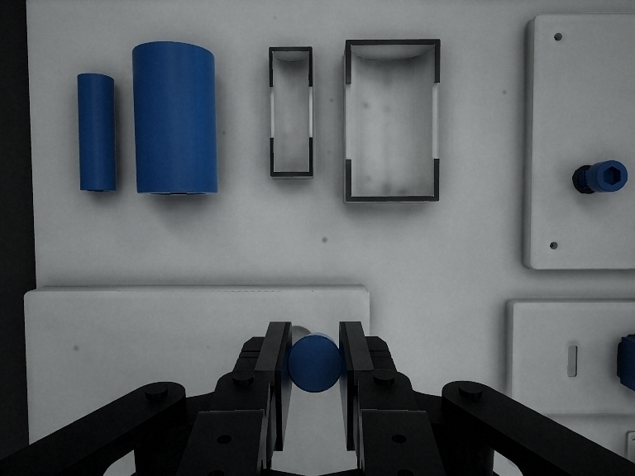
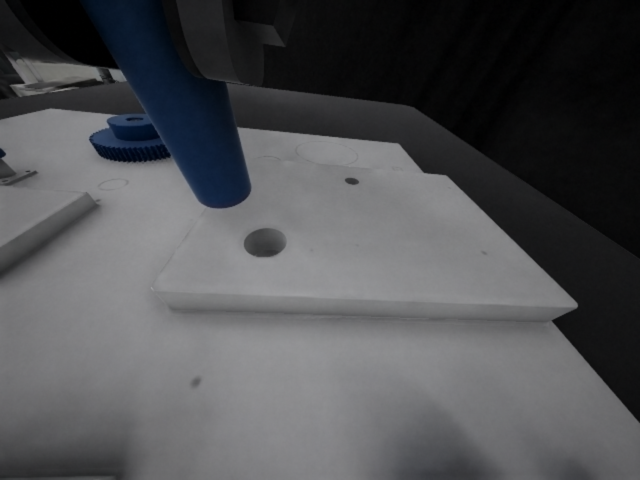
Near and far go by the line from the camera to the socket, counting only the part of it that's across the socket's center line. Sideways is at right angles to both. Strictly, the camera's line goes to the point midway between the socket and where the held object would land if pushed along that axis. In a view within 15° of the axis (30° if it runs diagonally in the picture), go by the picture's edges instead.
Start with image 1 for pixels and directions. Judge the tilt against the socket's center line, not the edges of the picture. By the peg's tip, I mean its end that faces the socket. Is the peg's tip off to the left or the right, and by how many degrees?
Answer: The right, 2°
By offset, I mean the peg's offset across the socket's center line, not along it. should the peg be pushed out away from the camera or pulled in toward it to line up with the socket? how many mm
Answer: pushed out away from the camera, 4 mm
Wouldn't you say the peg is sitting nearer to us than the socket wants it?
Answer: Yes
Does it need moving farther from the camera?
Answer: Yes.
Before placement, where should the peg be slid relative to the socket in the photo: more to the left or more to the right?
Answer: It should be slid more to the left.
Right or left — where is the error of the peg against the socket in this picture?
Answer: Right
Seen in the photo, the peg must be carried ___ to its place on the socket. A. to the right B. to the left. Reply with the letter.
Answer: B
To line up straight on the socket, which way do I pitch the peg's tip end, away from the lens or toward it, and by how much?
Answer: Toward the lens, 13°
